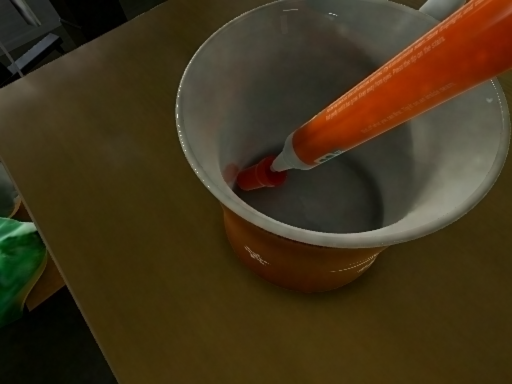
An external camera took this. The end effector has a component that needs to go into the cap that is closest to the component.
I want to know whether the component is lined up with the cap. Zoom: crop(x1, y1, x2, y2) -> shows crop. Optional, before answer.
crop(230, 110, 330, 210)
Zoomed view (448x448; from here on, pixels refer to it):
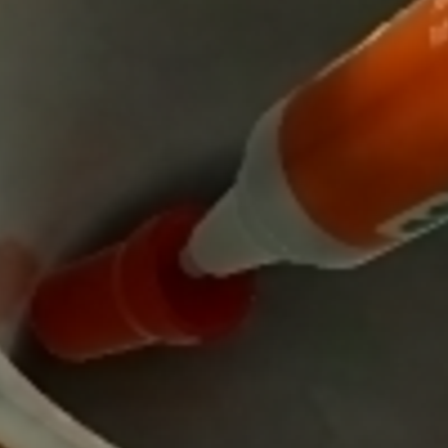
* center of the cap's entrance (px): (202, 271)
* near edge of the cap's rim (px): (159, 285)
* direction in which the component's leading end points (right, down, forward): [-0.43, 0.23, 0.87]
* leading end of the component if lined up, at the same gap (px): (207, 269)
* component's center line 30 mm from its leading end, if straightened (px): (395, 196)
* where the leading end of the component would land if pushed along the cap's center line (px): (185, 264)
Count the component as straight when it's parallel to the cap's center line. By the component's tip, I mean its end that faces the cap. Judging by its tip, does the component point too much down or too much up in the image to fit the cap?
down
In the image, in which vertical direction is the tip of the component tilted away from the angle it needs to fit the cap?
Down
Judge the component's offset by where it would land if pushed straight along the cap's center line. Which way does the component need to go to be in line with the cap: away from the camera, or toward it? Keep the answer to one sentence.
It needs to go away from the camera.
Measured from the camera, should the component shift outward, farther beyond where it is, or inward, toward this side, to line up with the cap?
Outward
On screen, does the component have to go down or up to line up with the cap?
Down
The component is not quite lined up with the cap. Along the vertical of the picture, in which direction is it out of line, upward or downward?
Upward
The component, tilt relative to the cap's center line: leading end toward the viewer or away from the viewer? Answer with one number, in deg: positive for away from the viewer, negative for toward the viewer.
+6.5
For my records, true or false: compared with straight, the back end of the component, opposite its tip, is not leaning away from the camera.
True
